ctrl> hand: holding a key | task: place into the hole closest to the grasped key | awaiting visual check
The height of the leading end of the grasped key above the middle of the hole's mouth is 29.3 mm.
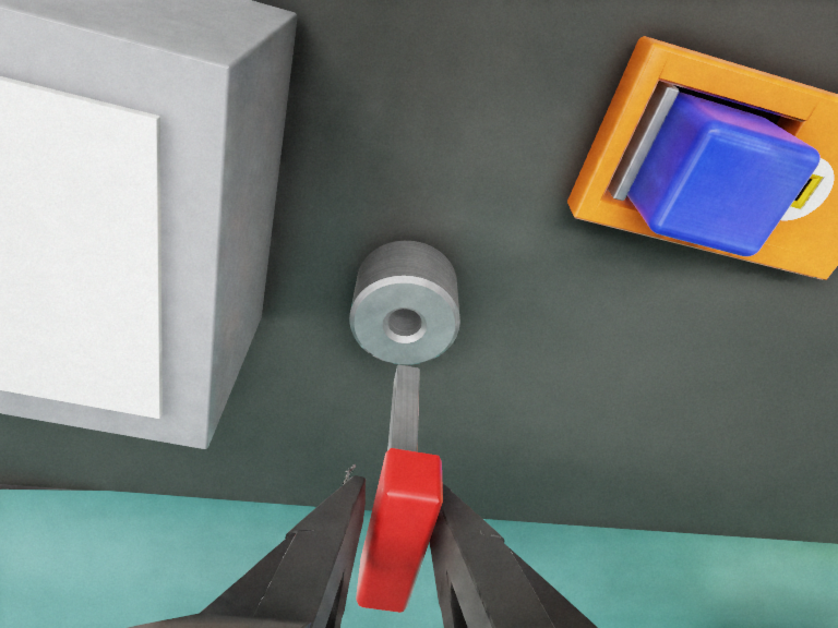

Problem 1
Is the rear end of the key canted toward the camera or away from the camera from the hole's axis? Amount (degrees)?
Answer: 3.8 degrees toward

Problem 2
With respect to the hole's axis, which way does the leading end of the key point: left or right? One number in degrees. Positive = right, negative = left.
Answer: +0.5

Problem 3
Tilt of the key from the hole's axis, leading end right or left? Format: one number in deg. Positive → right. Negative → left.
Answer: +0.5

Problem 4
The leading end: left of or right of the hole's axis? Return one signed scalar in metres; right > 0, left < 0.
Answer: +0.0017

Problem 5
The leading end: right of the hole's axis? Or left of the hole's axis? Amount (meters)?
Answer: 0.0017 m right
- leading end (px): (406, 374)
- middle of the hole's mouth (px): (404, 325)
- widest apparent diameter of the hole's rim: 41 px
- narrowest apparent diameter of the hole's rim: 33 px
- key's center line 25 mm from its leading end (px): (403, 422)
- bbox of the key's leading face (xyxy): [393, 363, 420, 384]
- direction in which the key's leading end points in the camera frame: [0.02, -0.52, 0.85]
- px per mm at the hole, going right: 2.5
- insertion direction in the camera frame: [0.01, -0.58, 0.82]
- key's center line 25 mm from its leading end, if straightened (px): (404, 426)
